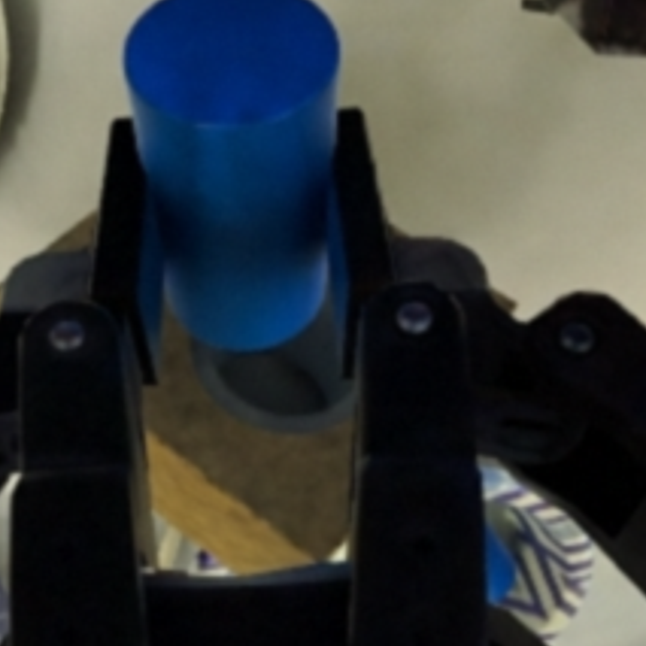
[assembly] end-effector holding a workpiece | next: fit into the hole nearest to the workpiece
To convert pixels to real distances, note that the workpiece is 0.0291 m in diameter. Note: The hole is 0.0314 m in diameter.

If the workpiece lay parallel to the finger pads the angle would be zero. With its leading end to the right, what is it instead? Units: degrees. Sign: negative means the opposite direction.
0
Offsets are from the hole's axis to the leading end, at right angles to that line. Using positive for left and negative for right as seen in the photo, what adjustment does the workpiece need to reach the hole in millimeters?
-11.3 mm
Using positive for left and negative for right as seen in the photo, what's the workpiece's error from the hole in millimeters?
+11.3 mm
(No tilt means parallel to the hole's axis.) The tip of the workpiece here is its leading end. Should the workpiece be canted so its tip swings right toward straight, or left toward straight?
Left
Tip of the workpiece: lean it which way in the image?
Left
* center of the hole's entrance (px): x=288, y=345
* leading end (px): x=245, y=282
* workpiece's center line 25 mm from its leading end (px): x=239, y=202
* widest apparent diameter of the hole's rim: 157 px
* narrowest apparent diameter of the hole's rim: 133 px
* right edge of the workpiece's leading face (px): x=324, y=297
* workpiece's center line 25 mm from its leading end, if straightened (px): x=264, y=203
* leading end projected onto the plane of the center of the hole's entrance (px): x=232, y=334
